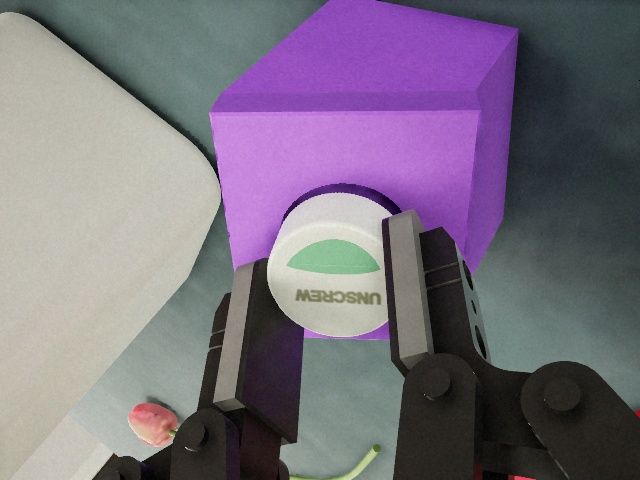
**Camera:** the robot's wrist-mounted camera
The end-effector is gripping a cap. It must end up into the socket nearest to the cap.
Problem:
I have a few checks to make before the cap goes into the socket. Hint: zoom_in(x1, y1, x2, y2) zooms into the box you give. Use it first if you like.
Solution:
zoom_in(260, 100, 480, 320)
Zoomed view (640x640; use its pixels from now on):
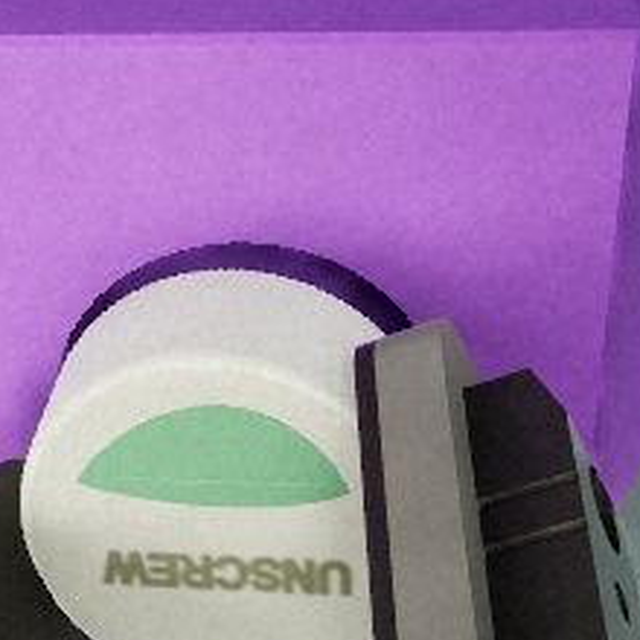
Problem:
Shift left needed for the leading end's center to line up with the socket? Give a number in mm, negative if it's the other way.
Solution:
-0.3
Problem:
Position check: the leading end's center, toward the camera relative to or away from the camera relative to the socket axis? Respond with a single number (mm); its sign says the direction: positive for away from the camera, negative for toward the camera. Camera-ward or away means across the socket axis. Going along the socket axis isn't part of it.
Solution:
0.1
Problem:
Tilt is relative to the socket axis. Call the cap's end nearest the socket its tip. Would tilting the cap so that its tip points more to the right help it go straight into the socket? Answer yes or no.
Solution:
no
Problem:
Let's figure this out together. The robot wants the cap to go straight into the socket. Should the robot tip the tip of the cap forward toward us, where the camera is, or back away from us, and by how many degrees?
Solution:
Forward toward us, 3.2 degrees.
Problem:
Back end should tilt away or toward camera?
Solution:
away
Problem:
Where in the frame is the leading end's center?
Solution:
[240, 440]
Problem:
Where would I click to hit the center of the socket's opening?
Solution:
[246, 412]
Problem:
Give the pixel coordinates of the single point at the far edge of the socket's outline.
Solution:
[231, 560]
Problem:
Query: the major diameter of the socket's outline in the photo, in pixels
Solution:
386 px
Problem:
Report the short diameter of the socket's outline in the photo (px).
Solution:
316 px
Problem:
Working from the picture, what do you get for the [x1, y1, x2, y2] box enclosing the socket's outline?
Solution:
[56, 242, 441, 561]
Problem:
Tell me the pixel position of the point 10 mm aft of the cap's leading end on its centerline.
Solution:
[223, 507]
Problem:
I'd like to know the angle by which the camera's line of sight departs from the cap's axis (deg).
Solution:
32.7°
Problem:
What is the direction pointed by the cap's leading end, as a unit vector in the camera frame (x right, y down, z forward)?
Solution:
[0.16, -0.51, 0.85]
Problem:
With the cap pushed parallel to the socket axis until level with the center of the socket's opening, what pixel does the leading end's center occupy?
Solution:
[243, 413]
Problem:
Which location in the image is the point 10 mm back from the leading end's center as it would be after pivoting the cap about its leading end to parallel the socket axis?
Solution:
[232, 514]
